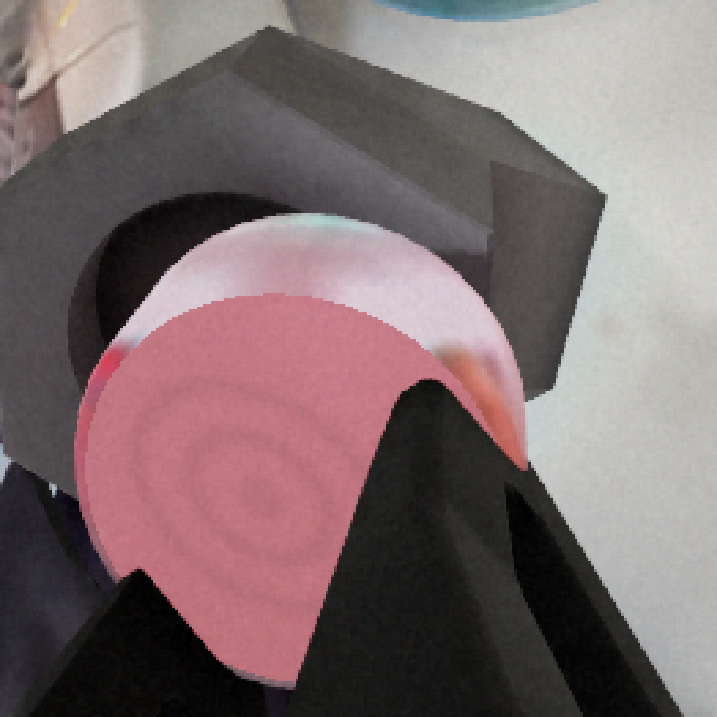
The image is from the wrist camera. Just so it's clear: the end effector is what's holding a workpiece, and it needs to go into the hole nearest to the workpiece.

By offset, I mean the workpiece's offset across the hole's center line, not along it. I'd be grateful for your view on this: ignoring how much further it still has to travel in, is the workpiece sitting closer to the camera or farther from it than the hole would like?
closer
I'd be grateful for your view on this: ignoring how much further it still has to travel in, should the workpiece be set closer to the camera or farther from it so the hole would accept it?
farther
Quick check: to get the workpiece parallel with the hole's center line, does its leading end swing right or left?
Left
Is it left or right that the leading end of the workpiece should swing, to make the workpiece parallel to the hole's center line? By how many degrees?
Left, 2°
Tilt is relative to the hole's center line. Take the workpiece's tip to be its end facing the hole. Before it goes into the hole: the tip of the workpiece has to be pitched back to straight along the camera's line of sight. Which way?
Toward the lens
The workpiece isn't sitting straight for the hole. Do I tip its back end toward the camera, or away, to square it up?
Away
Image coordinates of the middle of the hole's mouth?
[231, 352]
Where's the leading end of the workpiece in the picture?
[321, 398]
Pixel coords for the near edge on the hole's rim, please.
[281, 203]
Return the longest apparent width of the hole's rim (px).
341 px
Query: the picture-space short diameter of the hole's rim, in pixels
298 px
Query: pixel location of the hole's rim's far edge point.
[184, 488]
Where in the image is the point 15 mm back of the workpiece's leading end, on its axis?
[296, 477]
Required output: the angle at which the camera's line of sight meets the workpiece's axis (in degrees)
32°
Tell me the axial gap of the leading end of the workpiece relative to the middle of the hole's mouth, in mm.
19.4 mm
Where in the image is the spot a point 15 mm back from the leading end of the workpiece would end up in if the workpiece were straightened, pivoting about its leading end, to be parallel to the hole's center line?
[300, 483]
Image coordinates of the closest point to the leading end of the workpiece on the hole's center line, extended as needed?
[193, 438]
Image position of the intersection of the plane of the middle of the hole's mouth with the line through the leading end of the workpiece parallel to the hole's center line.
[343, 315]
